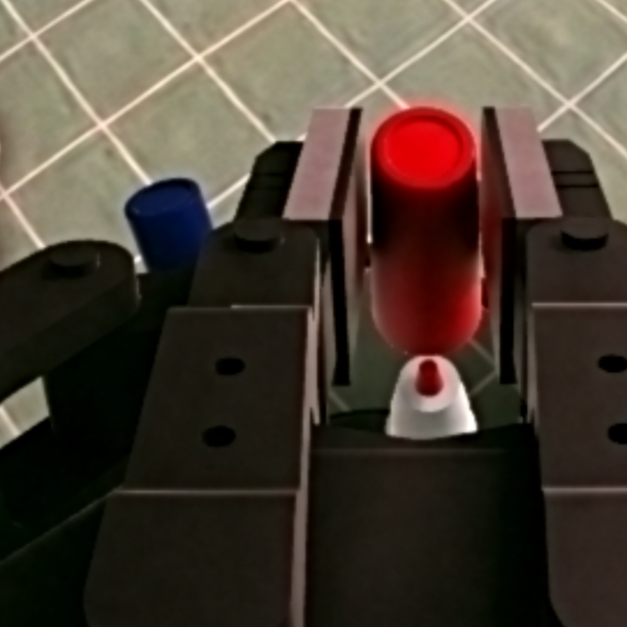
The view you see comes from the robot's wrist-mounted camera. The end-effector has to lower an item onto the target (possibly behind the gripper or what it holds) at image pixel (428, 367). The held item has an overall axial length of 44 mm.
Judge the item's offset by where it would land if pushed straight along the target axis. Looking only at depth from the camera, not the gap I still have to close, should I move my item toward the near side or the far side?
Toward the near side.
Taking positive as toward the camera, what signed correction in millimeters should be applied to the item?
+8.2 mm
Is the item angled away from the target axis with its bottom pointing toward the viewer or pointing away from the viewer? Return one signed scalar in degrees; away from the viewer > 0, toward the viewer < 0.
-3
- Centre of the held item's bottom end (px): [426, 307]
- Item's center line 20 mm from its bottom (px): [425, 244]
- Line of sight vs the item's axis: 27 degrees
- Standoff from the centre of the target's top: 5.1 mm
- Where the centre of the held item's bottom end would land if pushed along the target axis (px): [427, 320]
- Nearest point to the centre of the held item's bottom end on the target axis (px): [428, 355]
